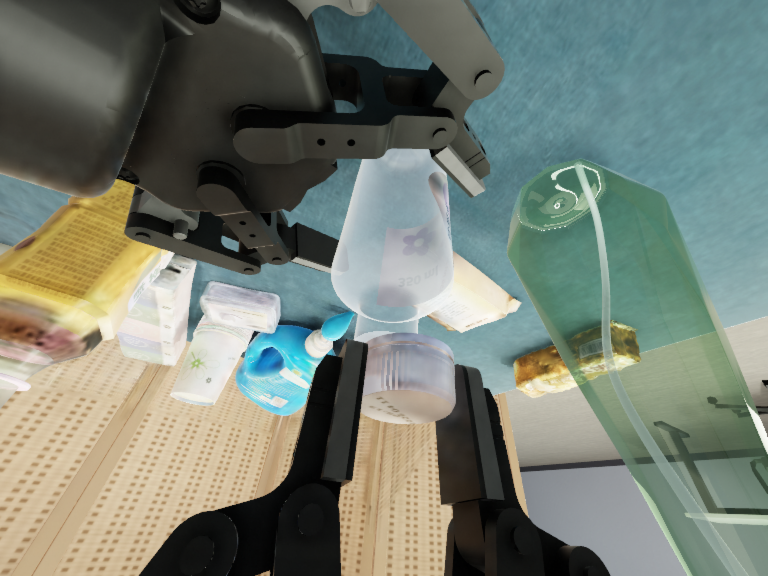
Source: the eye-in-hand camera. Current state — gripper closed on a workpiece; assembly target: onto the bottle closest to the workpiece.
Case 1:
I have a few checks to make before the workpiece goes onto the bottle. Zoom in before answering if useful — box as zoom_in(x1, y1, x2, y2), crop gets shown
zoom_in(270, 260, 470, 460)
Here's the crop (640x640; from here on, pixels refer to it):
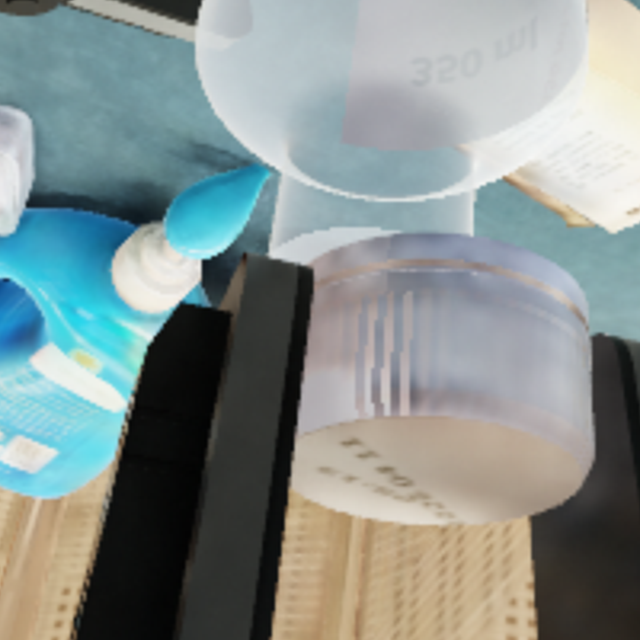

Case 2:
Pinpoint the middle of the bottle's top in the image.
(368, 279)

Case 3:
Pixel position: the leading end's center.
(433, 314)

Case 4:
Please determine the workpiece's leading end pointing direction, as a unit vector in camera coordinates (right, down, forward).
[0.06, -0.75, 0.66]

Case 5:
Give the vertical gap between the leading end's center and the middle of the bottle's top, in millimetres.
8.0 mm

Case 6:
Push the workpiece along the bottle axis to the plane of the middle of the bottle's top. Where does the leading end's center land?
(435, 249)

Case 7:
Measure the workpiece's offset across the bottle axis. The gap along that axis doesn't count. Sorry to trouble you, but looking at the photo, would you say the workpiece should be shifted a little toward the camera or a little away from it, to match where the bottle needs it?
away

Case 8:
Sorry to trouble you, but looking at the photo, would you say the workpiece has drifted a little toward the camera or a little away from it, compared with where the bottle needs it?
toward

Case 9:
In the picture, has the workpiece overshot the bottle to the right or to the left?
It has overshot to the right.

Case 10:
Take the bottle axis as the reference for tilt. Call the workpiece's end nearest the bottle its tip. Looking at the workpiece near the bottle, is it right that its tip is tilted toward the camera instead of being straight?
No
